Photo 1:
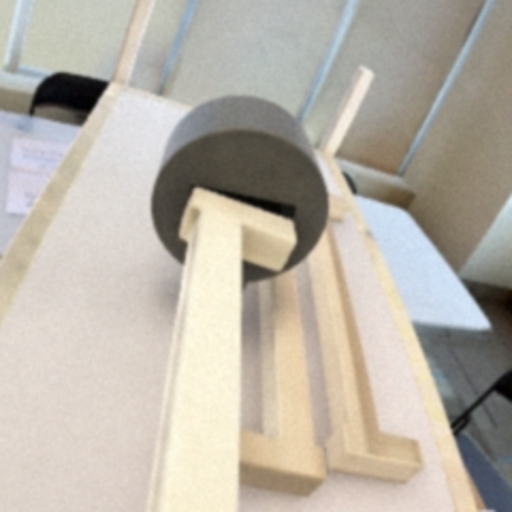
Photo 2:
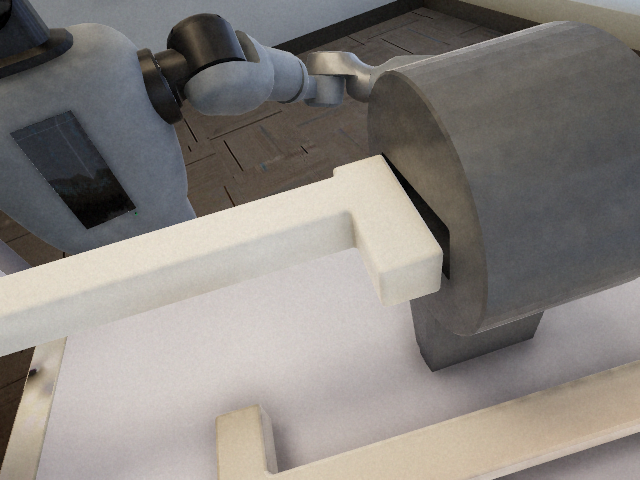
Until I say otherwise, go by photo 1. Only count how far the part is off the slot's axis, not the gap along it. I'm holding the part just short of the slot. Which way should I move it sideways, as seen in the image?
Right.

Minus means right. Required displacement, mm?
-0.9 mm

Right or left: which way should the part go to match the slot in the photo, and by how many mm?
Right, 0.9 mm

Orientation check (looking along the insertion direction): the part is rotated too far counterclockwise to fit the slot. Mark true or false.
False

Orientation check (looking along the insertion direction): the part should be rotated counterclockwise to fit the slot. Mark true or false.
True

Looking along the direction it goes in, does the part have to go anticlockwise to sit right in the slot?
Yes

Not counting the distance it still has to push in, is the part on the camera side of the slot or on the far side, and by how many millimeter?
On the far side, 2.3 mm.

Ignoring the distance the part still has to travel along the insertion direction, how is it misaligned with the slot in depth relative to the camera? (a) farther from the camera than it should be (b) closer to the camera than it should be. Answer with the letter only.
a

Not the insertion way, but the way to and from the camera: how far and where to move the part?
2.3 mm closer to the camera
